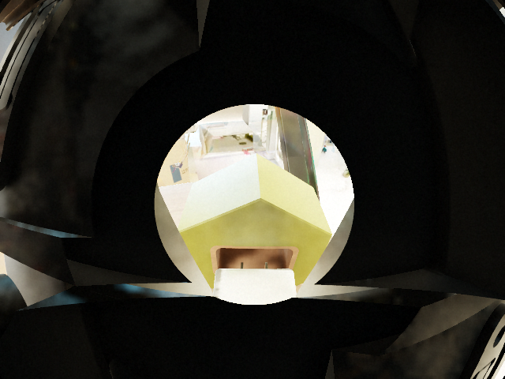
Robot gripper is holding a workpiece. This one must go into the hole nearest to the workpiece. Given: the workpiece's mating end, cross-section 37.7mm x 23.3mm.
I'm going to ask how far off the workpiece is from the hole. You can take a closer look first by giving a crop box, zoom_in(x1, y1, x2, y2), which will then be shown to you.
zoom_in(190, 210, 350, 370)
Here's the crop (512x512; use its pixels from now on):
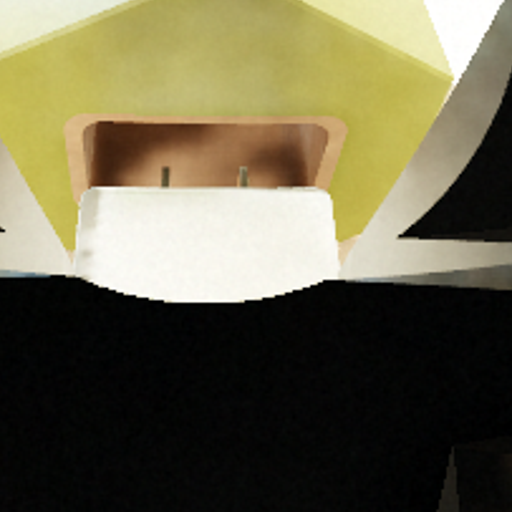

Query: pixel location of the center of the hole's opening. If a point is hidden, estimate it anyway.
(203, 170)

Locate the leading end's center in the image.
(204, 175)

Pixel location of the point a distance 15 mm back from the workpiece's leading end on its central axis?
(205, 256)

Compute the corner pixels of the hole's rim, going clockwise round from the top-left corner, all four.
(80, 119), (333, 123), (306, 207), (89, 206)

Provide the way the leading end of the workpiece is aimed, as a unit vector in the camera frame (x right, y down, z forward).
[-0.01, -0.63, 0.78]

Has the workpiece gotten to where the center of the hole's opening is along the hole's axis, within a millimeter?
Yes

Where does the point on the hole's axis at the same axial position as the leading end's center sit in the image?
(203, 174)

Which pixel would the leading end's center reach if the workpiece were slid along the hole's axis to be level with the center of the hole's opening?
(204, 171)

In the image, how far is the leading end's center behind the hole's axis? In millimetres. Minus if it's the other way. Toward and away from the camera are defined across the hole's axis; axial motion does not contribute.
0.4

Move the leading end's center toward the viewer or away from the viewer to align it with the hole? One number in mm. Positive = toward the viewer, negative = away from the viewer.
0.4

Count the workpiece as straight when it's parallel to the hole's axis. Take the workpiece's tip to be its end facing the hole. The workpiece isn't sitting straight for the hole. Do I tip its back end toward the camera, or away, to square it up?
Toward

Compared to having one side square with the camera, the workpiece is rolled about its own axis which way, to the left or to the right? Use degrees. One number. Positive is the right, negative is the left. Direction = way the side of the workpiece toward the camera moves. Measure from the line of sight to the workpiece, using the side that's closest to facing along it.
1.7

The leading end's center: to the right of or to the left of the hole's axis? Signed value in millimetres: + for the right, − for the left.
0.2

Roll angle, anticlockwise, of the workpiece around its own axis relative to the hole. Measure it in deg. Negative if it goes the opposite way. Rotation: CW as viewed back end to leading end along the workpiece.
2.3

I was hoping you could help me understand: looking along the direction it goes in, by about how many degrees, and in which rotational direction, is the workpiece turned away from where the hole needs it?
2.3° counterclockwise

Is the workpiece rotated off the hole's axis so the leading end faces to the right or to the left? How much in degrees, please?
1.3 deg right
